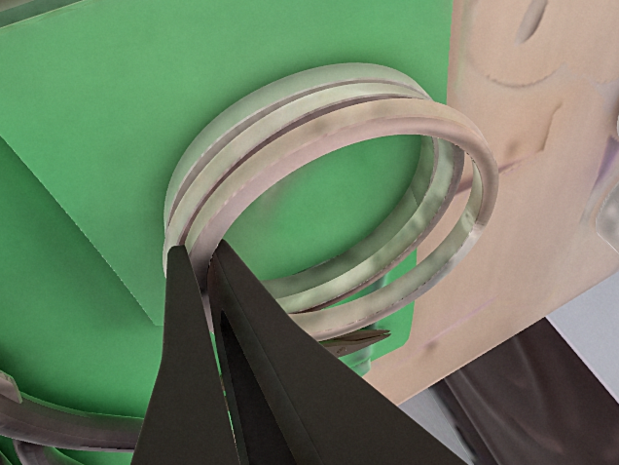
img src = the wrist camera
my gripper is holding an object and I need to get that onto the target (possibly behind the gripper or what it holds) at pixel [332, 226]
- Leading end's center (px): (349, 229)
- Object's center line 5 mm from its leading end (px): (357, 244)
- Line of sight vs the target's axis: 56°
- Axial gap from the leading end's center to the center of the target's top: 4 mm
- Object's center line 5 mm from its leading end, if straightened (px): (358, 243)
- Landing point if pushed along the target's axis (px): (343, 219)
